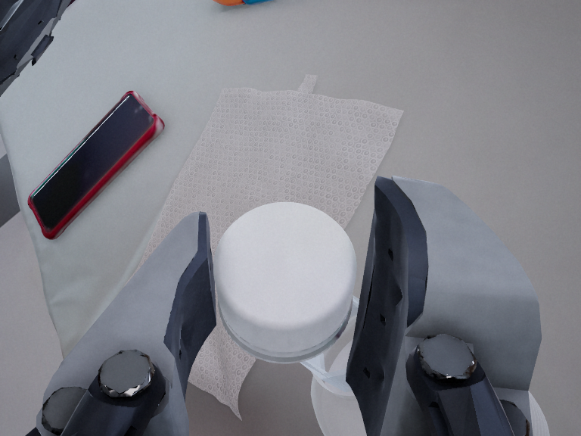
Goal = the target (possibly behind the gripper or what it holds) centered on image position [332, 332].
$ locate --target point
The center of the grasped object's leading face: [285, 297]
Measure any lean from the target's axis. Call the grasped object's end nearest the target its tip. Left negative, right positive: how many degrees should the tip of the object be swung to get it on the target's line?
26°

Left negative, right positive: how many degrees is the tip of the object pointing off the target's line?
-26°

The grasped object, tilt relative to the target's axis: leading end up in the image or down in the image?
down

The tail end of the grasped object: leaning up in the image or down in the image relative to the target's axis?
up
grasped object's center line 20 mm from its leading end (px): [284, 260]
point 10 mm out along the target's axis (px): [318, 322]
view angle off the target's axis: 28 degrees
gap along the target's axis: 30.2 mm
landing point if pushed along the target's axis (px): [333, 332]
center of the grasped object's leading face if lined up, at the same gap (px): [284, 297]
